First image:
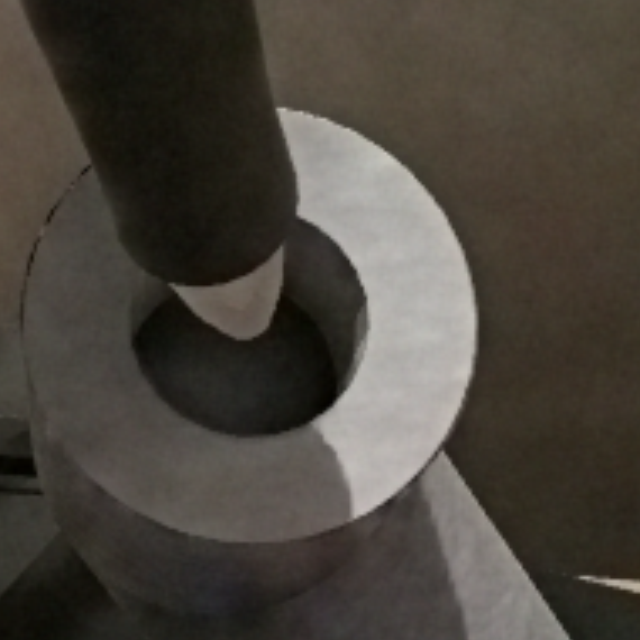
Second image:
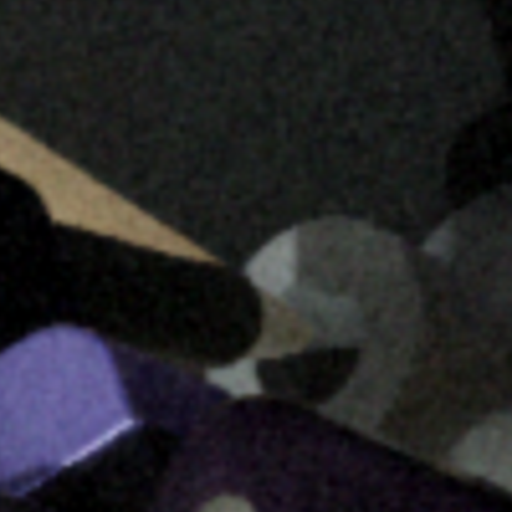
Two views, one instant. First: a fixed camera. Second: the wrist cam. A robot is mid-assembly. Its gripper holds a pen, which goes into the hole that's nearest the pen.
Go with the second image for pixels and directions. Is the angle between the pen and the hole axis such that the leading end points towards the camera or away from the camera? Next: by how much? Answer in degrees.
away, 14°

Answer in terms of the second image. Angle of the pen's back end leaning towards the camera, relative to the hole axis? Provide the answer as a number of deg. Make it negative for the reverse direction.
14

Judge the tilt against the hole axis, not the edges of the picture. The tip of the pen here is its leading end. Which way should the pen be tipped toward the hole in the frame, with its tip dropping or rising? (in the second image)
dropping

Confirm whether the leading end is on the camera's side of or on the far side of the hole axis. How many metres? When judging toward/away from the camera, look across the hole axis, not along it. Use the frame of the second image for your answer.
camera's side, 0.0004 m
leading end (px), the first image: (245,315)
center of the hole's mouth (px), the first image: (248,319)
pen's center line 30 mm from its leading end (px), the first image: (169,106)
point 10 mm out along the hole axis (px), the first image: (260,280)
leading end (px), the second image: (299,335)
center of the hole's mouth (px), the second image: (308,342)
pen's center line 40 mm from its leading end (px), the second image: (100,289)
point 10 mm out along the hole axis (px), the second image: (253,318)
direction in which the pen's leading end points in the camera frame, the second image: [0.54, 0.29, 0.79]
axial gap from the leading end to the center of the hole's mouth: 0.0023 m
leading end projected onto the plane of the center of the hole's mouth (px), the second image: (311,340)
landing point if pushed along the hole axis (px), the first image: (242,323)
